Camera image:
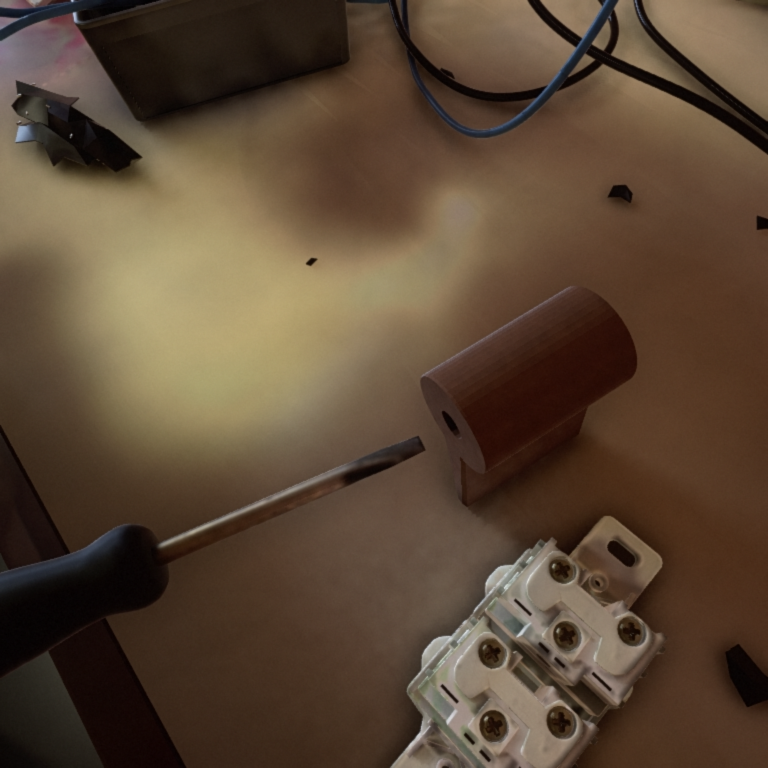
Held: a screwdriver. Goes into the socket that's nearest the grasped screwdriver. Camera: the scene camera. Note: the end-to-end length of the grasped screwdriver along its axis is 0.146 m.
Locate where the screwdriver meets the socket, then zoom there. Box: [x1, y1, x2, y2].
[290, 350, 500, 560]
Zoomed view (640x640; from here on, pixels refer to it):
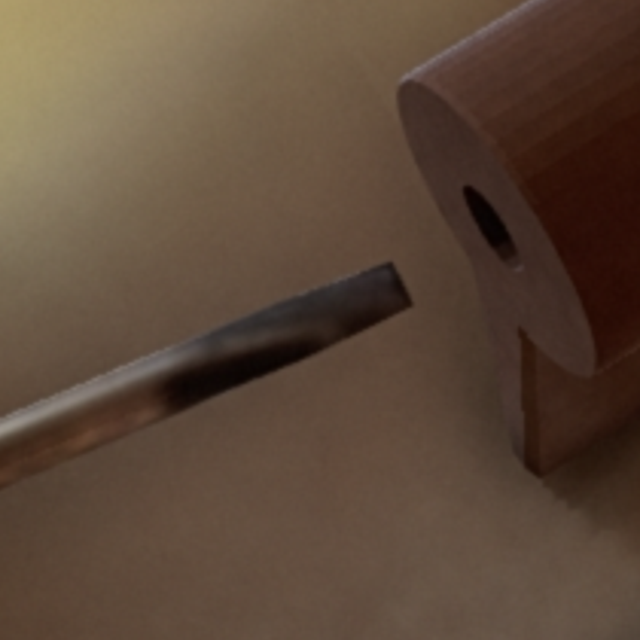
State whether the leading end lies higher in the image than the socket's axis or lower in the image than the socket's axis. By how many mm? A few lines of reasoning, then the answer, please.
Leading end at [402, 282], socket at [492, 228]
Gap along the axis ≈ 8.2 mm
Pushed straight in, it lands at [492, 226]
Its miss has a component of 1.1 px toward the top of the picture
Scale that way ≈ 13.12 px/mm
Offset = 1.1 / 13.12 = 0.1 mm
So: higher, 0.1 mm
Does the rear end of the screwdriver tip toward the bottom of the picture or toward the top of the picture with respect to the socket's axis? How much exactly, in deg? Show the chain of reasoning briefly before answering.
Leading end at [402, 282]
30 mm back along its center line: [32, 441]
If it were straight, that would be at [59, 497]
The difference has a component of 62.2 px toward the top of the picture
At about 13.72 px/mm, that's 62.2 / 13.72 = 4.5 mm
Its rear end leans asin(4.5 / 30) = 9° that way, so its leading end points toward the bottom of the picture
So: up, 9°
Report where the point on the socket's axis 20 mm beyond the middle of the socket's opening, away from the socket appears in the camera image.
[271, 366]
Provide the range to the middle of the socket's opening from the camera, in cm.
14.1 cm
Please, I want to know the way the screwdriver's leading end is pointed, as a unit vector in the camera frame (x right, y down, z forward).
[0.92, -0.37, 0.14]
